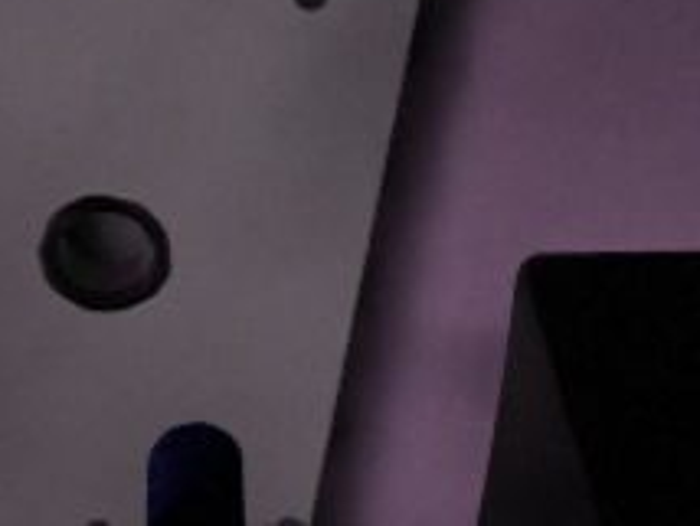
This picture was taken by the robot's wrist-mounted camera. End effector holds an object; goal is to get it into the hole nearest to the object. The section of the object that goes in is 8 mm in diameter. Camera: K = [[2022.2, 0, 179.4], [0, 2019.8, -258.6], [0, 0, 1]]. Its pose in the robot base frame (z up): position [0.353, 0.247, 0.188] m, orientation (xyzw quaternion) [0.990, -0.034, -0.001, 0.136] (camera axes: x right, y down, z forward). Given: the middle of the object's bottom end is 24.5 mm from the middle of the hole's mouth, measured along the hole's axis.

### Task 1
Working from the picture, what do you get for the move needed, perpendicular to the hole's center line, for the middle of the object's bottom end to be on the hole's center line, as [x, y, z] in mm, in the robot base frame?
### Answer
[-7.9, 6.1, 0.0]

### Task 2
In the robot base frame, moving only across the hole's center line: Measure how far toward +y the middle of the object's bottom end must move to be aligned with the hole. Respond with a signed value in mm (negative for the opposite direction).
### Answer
+6.1

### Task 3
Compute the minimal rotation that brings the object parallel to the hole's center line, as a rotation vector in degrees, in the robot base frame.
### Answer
[0, 1, 0]

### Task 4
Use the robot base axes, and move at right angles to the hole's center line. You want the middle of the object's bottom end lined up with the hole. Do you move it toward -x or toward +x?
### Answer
-x

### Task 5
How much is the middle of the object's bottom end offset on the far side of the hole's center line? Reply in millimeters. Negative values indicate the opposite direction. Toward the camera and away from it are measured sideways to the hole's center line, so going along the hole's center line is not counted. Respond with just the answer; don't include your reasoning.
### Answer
+5.4

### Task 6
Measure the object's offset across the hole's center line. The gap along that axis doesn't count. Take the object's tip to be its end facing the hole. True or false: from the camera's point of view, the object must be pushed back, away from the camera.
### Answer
False

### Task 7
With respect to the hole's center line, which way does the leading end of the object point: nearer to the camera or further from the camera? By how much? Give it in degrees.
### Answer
0.1° further

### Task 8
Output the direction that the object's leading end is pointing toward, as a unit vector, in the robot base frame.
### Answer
[0.01, 0.00, -1.00]

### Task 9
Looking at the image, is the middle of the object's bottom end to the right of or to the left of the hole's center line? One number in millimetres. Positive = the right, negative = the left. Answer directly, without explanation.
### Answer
+8.4

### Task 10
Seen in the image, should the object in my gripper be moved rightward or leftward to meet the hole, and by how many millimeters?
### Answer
Leftward, 8.4 mm
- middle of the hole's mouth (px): (105, 254)
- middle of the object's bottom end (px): (195, 460)
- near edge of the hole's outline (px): (105, 211)
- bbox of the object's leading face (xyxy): [148, 419, 242, 501]
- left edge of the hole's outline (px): (57, 254)
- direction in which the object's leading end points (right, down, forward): [0.01, -0.27, 0.96]
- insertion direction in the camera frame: [-0.01, -0.27, 0.96]
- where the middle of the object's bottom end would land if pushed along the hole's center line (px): (191, 305)
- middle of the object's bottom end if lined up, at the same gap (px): (96, 404)
